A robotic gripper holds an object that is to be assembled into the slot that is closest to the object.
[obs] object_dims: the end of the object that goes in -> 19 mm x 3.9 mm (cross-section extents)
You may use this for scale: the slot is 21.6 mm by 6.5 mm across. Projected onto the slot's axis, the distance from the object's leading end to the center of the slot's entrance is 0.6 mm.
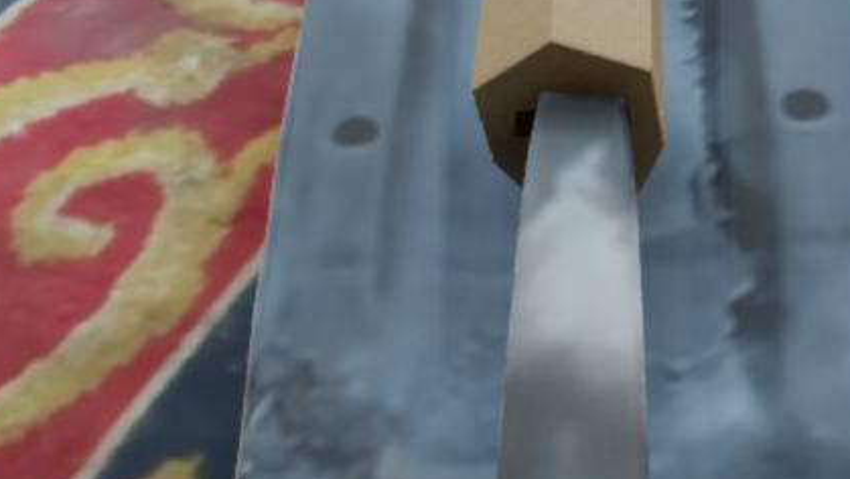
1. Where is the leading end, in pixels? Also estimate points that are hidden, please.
(582, 98)

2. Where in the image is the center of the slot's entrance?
(569, 119)

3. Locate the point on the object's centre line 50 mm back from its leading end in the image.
(574, 348)

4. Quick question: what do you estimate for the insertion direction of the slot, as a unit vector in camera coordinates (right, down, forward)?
[0.02, -0.72, 0.69]

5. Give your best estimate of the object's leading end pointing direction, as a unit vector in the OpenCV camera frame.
[0.02, -0.78, 0.62]

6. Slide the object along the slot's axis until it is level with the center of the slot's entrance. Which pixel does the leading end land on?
(582, 96)

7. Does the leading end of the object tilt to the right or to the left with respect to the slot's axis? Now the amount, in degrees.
0°

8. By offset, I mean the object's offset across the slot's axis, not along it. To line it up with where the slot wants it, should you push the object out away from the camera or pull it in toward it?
Push out

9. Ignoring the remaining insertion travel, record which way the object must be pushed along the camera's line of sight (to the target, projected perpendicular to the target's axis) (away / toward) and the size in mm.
Away, 5.6 mm

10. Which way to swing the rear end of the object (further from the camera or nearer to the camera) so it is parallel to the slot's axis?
nearer

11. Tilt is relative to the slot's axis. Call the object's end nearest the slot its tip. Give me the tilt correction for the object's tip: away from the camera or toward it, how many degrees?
Away from the camera, 5°

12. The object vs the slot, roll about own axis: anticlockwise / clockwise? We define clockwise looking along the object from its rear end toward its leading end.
clockwise
